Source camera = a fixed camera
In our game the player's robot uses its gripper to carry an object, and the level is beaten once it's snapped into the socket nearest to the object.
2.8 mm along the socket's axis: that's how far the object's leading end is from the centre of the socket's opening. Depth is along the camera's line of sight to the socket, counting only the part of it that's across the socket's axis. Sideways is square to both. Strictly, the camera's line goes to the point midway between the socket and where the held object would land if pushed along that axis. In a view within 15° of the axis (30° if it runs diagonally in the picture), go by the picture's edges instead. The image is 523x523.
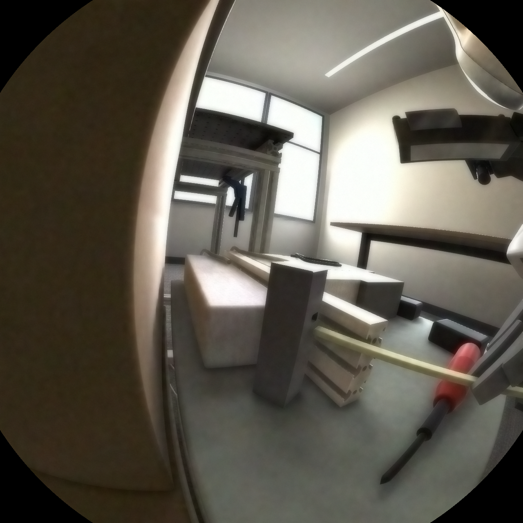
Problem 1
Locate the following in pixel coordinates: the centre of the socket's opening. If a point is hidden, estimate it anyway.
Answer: [314, 317]
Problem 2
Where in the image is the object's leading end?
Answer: [315, 329]
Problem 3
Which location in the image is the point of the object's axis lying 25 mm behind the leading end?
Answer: [351, 343]
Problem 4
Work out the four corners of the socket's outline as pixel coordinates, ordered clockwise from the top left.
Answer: [312, 315], [318, 311], [316, 320], [310, 324]
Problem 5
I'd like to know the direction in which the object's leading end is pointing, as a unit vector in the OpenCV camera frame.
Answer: [-0.78, -0.23, 0.58]
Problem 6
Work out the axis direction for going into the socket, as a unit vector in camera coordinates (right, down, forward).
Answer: [-0.80, -0.18, 0.57]
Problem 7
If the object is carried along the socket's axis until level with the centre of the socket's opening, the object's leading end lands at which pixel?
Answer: [311, 328]
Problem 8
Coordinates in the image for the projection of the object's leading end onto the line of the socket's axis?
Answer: [318, 319]
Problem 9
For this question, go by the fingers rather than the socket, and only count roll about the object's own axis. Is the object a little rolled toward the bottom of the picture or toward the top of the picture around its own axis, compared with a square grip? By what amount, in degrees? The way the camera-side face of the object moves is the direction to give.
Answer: Unclear from this view: probably between 28.0 degrees up and 9.0 degrees down. A closer look or another angle would help.
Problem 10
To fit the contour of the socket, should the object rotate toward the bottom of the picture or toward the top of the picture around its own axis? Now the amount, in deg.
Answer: Can't tell exactly from this view: somewhere between 17.0 degrees up and 21.0 degrees down. A closer look or another angle would help.
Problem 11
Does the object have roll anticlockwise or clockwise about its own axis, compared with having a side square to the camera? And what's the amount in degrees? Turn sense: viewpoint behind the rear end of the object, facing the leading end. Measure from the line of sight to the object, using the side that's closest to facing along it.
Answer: Hard to tell from this view: probably between 11.0 degrees anticlockwise and 49.0 degrees anticlockwise. I'd look again from closer, or from another side.
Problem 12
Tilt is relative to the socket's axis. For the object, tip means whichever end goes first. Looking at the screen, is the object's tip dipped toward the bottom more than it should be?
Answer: No
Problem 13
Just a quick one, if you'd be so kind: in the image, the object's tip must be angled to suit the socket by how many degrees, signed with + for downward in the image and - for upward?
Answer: +3.0°
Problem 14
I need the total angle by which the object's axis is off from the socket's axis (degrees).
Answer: 3.0 degrees
